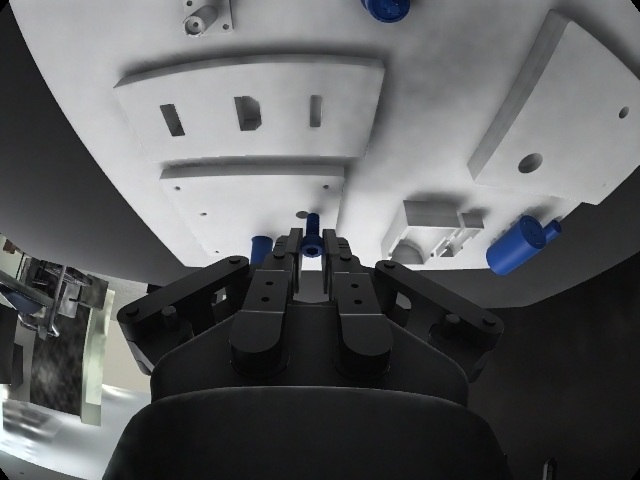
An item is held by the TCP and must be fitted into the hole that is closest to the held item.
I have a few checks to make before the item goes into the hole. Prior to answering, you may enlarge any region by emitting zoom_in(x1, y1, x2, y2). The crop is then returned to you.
zoom_in(280, 160, 380, 260)
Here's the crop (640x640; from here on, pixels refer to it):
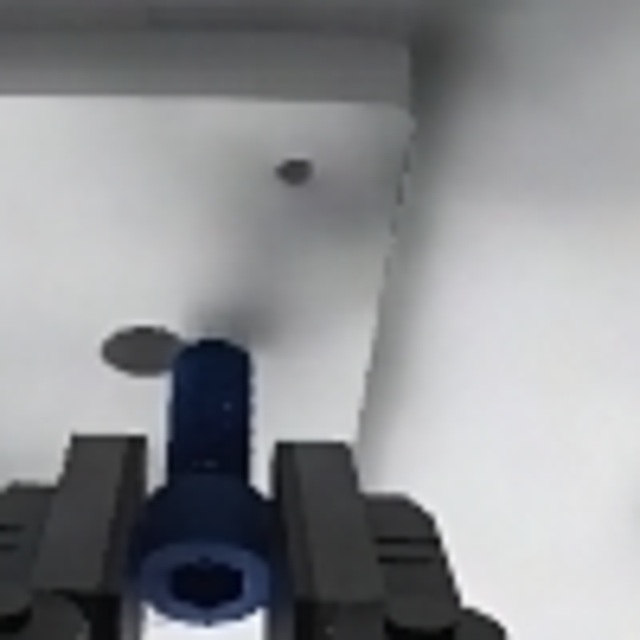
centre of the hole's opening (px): (145, 352)
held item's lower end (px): (212, 364)
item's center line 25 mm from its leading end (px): (206, 556)
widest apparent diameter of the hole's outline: 88 px
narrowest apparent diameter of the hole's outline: 48 px
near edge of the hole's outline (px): (145, 327)
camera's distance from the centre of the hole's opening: 17.8 cm
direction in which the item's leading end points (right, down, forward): [0.00, -0.76, 0.65]
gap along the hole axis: 2.4 mm
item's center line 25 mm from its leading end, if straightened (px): (210, 589)
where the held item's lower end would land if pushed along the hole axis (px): (212, 344)
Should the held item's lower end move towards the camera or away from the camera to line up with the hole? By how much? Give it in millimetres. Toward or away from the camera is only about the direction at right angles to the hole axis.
away, 1.8 mm
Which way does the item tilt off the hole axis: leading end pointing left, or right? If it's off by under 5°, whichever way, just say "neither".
neither
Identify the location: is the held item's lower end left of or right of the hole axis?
right
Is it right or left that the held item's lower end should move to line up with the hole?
left
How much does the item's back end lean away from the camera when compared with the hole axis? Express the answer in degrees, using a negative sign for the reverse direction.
-13
